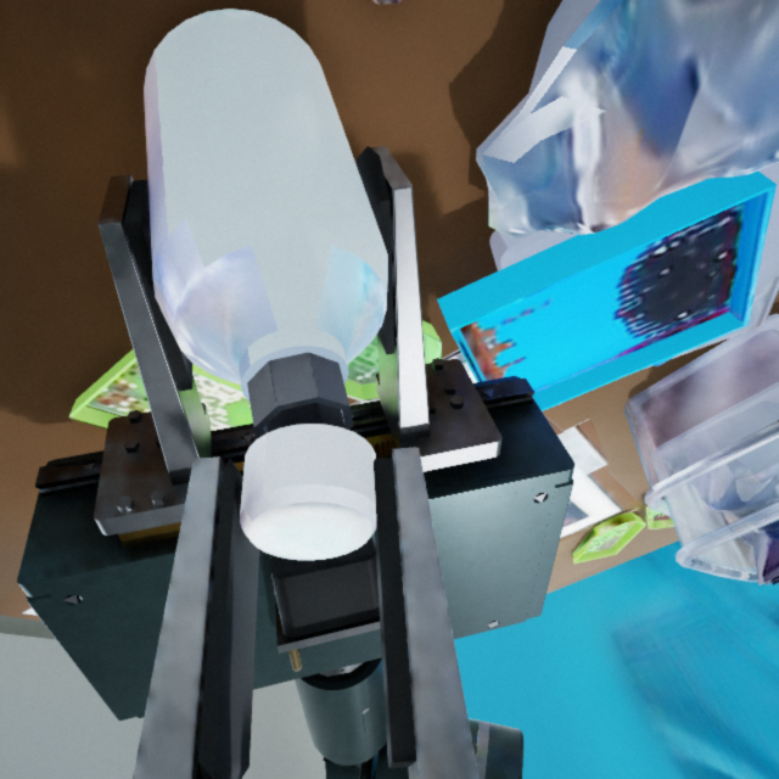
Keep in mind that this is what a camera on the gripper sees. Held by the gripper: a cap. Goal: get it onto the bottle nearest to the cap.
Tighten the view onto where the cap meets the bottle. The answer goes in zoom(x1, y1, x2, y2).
zoom(180, 310, 430, 560)
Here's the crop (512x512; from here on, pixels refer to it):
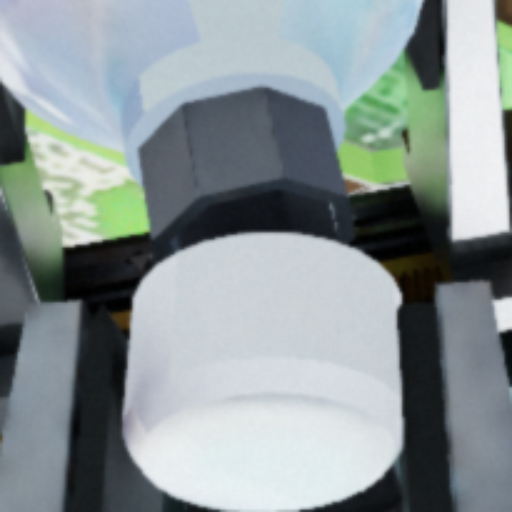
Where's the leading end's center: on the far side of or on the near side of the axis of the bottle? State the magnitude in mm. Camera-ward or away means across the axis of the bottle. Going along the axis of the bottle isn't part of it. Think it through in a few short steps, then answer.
Leading end at (269, 313), bottle at (256, 239)
Gap along the axis ≈ 5.1 mm
Pushed straight on, it lands at (259, 260)
Its miss has a component of 20.9 px to the far side
Scale that way ≈ 6.28 px/mm
Offset = 20.9 / 6.28 = 3.3 mm
Answer: Far side, 3.3 mm
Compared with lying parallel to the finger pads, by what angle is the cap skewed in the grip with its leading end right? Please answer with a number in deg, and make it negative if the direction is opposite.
0
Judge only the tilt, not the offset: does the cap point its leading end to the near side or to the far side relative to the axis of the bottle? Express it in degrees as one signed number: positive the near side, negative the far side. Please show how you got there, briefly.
If it were straight, the cap would be seen about 61° from end-on
It's seen about 56° from end-on
Its rear end leans 61 - 56 = 5° to the near side, so its leading end points to the far side
Answer: -5
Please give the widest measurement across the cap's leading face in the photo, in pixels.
269 px
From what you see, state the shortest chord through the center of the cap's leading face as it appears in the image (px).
149 px
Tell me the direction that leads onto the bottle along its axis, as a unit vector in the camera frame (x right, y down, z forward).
[-0.24, -0.80, 0.55]
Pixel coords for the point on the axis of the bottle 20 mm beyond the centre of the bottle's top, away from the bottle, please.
(301, 467)
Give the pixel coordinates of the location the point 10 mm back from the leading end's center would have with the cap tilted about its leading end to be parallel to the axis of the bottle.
(291, 424)
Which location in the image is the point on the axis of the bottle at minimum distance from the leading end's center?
(267, 293)
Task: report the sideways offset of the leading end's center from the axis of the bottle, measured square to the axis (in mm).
3.3 mm
